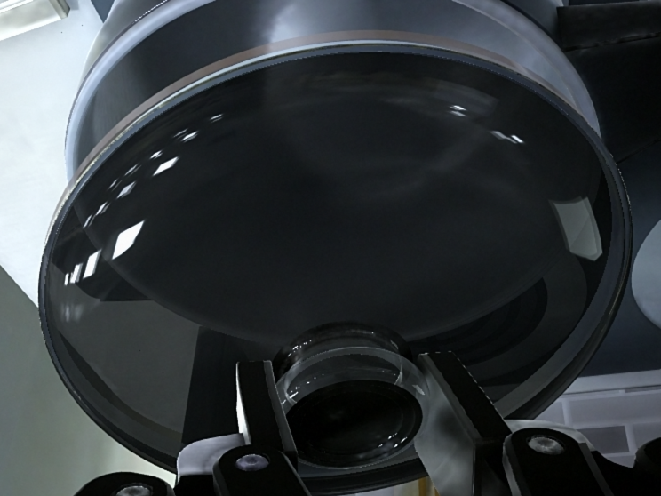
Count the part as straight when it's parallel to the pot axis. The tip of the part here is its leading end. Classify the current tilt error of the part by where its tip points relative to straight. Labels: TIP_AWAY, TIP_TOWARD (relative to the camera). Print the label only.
TIP_AWAY
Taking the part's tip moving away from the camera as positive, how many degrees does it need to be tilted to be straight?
-9°
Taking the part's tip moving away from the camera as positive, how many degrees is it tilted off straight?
9°
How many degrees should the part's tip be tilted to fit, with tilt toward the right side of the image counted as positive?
9°
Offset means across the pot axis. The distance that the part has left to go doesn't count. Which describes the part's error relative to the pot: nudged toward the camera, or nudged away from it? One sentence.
It's nudged toward the camera.
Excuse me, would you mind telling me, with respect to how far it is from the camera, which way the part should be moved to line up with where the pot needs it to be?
Farther from the camera
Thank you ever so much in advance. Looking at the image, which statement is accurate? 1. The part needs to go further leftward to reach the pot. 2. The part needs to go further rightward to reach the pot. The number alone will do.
1
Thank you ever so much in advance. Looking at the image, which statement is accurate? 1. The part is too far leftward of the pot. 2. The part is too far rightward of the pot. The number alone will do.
2
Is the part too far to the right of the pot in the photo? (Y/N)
Y
